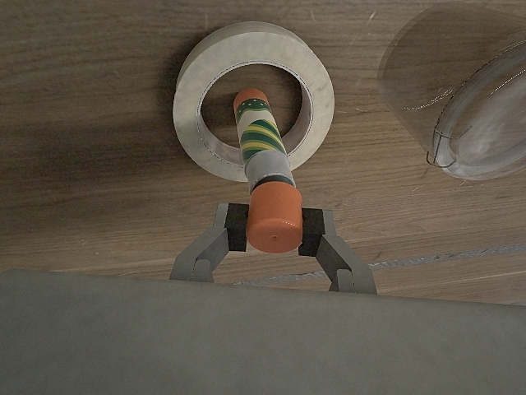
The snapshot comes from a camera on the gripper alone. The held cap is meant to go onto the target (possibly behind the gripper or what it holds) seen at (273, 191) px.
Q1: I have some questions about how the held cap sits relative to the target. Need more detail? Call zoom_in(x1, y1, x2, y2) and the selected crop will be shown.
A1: zoom_in(210, 160, 310, 260)
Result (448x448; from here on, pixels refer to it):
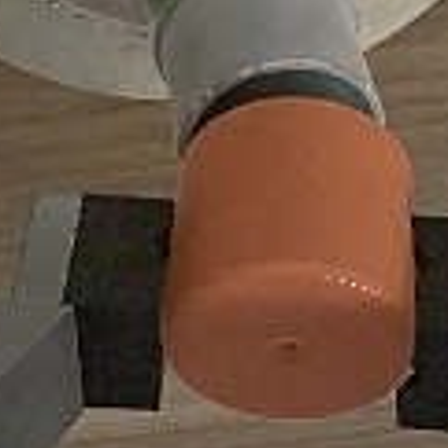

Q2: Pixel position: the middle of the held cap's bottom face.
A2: (295, 181)

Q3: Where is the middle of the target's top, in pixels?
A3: (282, 141)

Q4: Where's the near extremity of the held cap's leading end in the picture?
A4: (274, 97)

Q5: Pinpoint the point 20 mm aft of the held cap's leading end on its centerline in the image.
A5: (290, 319)

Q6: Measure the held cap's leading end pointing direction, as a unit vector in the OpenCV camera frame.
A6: [0.06, -0.71, 0.70]

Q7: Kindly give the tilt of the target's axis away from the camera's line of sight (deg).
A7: 45 degrees

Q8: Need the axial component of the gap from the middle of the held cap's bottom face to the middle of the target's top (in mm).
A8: 5.2 mm

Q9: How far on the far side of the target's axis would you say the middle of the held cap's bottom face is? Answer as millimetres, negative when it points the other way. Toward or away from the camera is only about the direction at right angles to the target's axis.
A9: 1.6

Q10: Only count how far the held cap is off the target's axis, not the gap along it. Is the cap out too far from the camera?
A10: Yes

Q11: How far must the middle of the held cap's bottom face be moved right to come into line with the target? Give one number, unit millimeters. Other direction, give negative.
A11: -0.2

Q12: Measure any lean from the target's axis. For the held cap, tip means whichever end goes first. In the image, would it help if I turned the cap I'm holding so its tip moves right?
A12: No

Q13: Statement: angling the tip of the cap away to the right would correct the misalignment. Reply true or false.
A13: false
